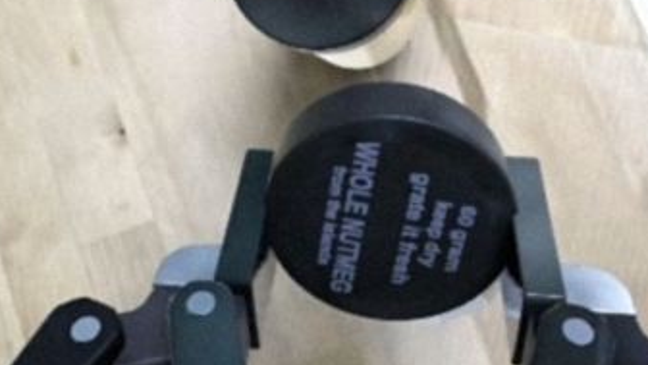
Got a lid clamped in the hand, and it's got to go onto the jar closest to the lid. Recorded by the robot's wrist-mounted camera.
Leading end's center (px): (388,186)
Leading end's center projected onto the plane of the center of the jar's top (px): (393,180)
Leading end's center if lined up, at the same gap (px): (423,239)
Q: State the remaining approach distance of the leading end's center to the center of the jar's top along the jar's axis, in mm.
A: Unclear when looking along the axis: probably 7 to 26 mm. A side view would help.
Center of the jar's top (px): (424,227)
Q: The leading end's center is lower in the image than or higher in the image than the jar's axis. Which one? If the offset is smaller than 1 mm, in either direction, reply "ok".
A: Higher
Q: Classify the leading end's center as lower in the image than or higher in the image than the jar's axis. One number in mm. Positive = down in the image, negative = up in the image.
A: -10.8
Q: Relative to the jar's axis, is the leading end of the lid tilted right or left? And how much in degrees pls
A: Left, 3 degrees
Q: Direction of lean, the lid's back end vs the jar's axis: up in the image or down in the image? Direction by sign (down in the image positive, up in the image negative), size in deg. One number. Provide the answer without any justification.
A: 31
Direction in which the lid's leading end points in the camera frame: [0.11, -0.45, 0.89]
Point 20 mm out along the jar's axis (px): (423,240)
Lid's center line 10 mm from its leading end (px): (387,215)
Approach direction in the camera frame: [0.19, 0.06, 0.98]
